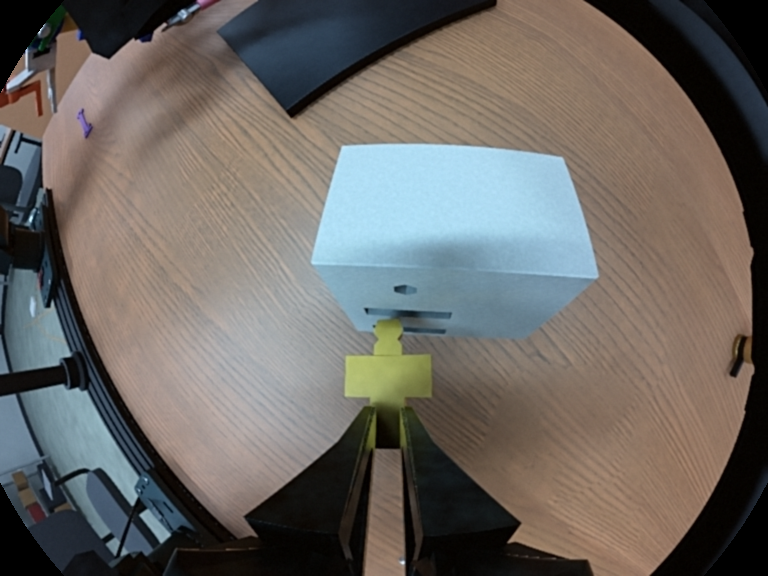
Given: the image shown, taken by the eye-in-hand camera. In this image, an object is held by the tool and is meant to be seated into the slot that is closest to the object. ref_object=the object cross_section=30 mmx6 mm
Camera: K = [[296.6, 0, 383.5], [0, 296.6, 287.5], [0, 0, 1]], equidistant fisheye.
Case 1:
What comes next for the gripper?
Tilt the object's rear end 5° left and 3° towards the camera, pivoting on its leading end. Twist it 2° clockwise, as seen from its rear end. Move the object 6.7 mm right. Then guide it straight in.

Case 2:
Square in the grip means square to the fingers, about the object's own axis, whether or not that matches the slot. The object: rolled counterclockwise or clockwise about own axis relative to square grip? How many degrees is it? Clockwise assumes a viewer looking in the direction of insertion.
7° counterclockwise
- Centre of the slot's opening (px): [407, 313]
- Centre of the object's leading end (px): [389, 319]
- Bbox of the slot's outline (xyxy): [363, 307, 452, 319]
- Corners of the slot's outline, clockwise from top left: [363, 307], [452, 312], [450, 319], [366, 314]
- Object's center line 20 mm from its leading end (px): [388, 375]
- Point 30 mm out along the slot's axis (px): [400, 395]
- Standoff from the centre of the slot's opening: 3.1 mm
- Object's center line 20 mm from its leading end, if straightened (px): [383, 374]
